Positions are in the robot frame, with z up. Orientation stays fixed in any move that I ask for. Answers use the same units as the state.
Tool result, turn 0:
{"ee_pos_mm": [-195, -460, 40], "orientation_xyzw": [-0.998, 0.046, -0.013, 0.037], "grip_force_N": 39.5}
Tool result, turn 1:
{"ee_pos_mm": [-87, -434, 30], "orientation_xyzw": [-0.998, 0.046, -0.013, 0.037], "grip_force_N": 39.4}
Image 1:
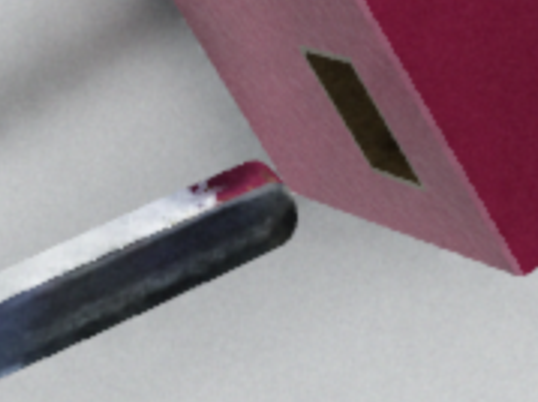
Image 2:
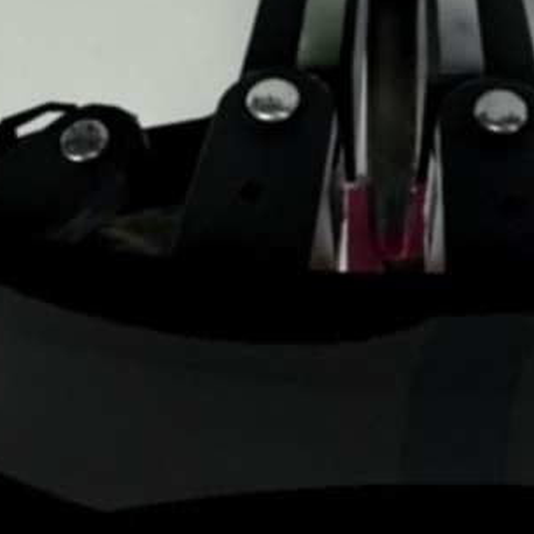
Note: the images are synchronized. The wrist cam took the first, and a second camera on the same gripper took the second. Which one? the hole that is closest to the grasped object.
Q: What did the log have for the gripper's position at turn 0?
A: [-195, -460, 40]
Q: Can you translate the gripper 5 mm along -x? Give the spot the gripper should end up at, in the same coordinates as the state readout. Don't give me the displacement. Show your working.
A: Now at [-87, -434, 30]
Move by [-5, 0, 0]
x: -87 - 5 = -92
y: -434 + 0 = -434
z: 30 + 0 = 30
So: [-92, -434, 30]
